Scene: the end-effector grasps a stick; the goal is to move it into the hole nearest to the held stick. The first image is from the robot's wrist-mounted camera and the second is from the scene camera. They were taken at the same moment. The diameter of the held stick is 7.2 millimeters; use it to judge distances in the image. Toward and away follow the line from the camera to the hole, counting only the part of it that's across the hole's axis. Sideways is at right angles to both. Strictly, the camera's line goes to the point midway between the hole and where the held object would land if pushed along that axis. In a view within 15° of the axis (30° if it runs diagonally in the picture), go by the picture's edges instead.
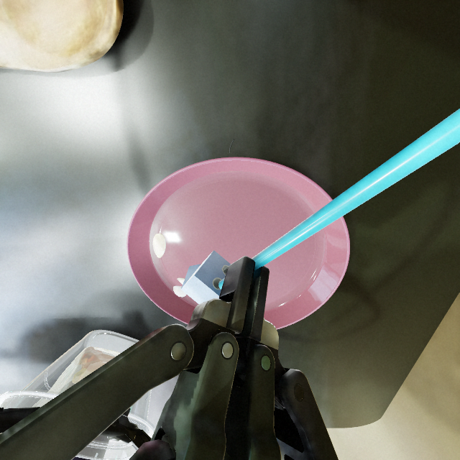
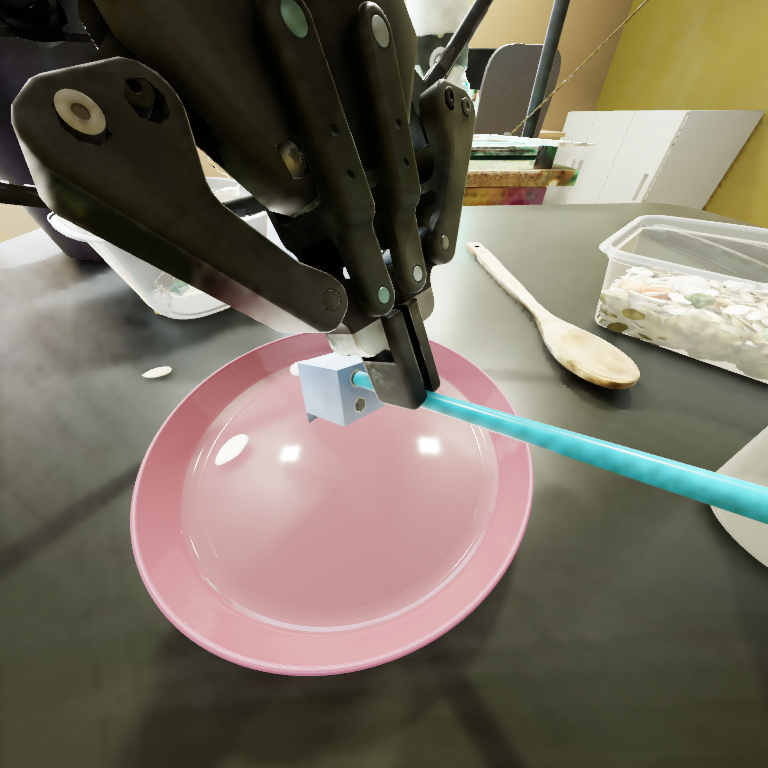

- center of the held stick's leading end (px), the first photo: (222, 285)
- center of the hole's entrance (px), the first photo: (218, 283)
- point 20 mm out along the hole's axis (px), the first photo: (230, 274)
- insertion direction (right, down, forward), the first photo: [-0.48, 0.54, 0.69]
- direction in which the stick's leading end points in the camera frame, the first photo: [-0.53, 0.55, 0.65]
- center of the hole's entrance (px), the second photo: (357, 378)
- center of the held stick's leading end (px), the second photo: (358, 378)
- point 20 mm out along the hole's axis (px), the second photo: (387, 384)
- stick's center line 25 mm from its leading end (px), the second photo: (396, 390)
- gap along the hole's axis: 3.7 mm
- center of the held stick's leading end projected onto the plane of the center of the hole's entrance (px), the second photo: (352, 377)
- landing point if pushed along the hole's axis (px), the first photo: (220, 287)
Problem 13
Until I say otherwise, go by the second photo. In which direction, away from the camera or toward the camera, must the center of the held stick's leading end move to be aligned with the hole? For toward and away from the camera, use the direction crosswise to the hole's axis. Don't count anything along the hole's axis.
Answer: away
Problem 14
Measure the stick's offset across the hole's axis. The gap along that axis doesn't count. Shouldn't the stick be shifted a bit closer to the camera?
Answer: No
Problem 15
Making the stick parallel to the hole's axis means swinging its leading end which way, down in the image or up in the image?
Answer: down
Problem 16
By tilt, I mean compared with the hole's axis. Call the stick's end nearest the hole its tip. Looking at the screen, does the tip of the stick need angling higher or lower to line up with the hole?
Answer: Lower
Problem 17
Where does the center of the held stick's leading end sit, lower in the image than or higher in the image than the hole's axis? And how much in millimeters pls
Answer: higher, 0.1 mm
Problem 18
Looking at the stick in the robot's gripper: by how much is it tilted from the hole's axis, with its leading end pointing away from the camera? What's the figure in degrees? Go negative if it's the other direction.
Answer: 0.5
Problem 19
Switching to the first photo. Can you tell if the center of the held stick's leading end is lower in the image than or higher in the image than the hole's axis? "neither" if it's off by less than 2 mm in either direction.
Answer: lower
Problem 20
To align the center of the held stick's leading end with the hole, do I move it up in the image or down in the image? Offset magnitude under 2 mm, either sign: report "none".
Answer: up
